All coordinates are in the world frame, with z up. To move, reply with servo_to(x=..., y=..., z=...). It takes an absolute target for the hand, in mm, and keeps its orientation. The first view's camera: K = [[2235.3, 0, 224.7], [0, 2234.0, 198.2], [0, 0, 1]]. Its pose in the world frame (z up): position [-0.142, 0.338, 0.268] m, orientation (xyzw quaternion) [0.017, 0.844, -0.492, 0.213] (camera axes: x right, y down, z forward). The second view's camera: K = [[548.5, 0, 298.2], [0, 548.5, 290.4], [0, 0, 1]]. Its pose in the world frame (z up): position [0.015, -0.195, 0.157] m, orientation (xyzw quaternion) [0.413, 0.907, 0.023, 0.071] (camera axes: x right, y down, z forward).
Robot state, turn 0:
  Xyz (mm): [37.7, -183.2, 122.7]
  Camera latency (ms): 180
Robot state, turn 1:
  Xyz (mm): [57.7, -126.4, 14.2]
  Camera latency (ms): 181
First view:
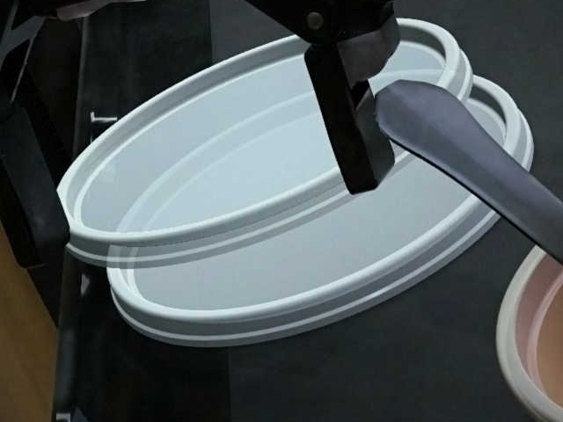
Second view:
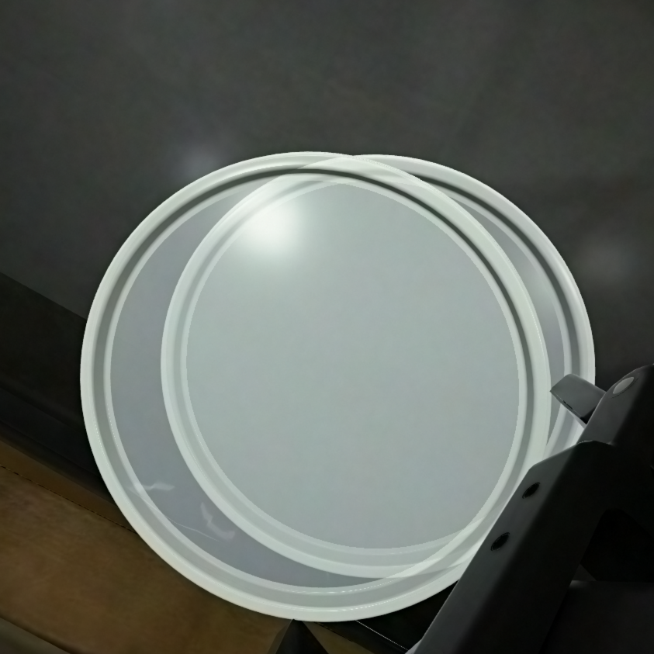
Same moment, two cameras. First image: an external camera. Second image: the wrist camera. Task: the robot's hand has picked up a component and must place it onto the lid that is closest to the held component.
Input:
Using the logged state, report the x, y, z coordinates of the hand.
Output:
[57.7, -126.4, 14.2]
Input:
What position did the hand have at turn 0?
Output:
[37.7, -183.2, 122.7]
